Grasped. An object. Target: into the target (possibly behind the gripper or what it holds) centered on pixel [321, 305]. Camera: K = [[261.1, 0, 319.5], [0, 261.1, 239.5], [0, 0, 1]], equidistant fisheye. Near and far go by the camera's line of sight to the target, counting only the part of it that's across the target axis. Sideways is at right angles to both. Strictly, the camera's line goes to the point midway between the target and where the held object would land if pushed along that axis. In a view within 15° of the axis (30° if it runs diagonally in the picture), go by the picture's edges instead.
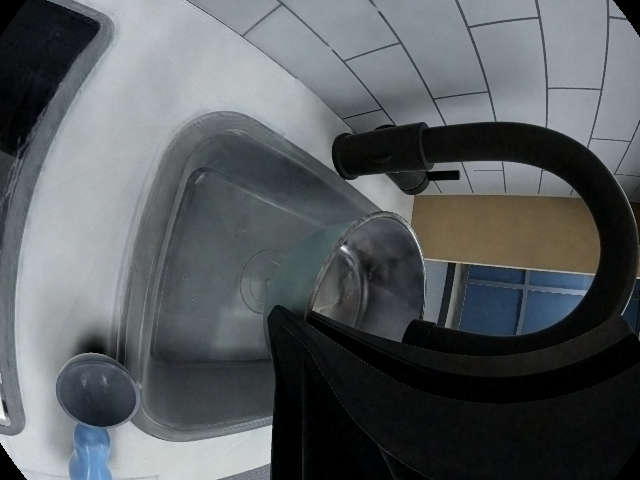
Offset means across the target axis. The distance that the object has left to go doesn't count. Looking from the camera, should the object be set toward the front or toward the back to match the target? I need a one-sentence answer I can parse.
It should be set toward the back.
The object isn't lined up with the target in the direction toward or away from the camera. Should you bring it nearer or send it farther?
Farther
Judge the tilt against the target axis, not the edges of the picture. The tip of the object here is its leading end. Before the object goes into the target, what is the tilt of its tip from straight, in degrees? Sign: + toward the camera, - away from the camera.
-4°
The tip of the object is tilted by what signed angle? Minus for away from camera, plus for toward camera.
-4°
